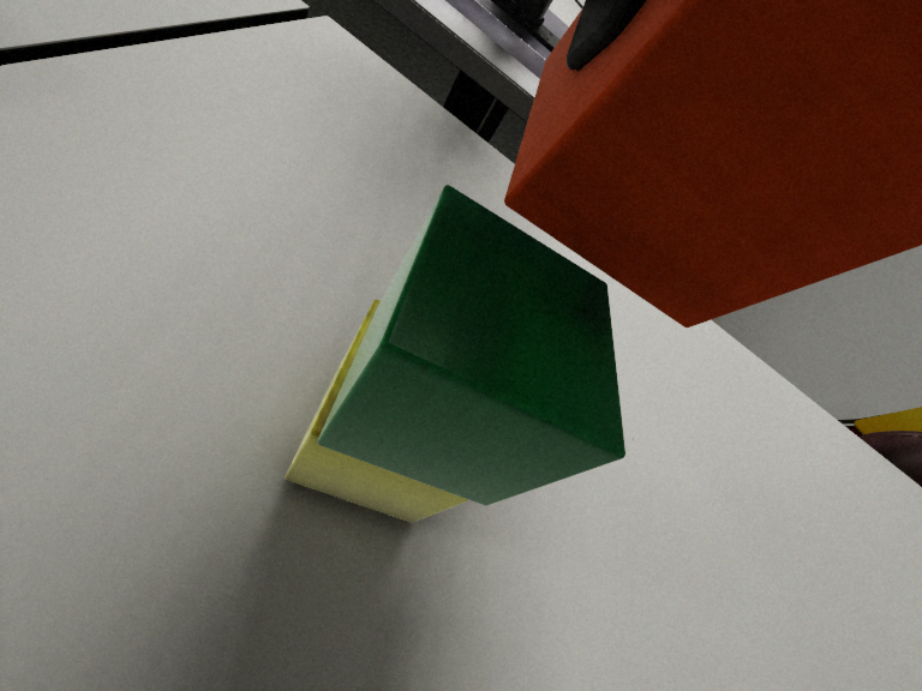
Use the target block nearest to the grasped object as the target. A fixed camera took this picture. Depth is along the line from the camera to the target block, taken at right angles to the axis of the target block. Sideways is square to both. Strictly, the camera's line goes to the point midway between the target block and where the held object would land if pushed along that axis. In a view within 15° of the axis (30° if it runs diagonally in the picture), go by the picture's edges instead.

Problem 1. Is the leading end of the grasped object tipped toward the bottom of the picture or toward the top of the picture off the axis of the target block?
up
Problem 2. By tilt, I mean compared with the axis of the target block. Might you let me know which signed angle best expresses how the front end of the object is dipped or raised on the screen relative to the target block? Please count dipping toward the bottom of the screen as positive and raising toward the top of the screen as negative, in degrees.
-8°
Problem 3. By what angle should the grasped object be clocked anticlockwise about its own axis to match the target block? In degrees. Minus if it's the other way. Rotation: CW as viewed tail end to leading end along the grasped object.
-1
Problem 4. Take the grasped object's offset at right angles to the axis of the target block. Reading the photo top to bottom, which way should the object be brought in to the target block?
Toward the bottom
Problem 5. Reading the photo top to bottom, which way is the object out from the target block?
Toward the top
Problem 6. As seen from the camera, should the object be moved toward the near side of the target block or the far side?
near
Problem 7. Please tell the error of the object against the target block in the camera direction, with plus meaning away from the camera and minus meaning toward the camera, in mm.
+28.9 mm
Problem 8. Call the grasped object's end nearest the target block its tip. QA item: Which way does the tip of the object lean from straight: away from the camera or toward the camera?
The tip leans 9° away from the camera.
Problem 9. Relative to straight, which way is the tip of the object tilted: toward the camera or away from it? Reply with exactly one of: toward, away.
away
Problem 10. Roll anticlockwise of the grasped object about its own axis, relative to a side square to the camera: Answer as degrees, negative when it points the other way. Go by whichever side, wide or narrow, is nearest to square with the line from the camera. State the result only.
28
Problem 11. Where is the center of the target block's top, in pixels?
[527, 304]
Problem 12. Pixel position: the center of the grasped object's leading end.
[612, 190]
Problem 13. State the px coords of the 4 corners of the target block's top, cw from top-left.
[446, 180], [609, 282], [629, 460], [378, 344]
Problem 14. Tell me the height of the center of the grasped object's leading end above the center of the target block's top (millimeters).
17.9 mm
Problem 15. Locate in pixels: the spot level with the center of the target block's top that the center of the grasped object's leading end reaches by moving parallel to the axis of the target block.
[559, 244]
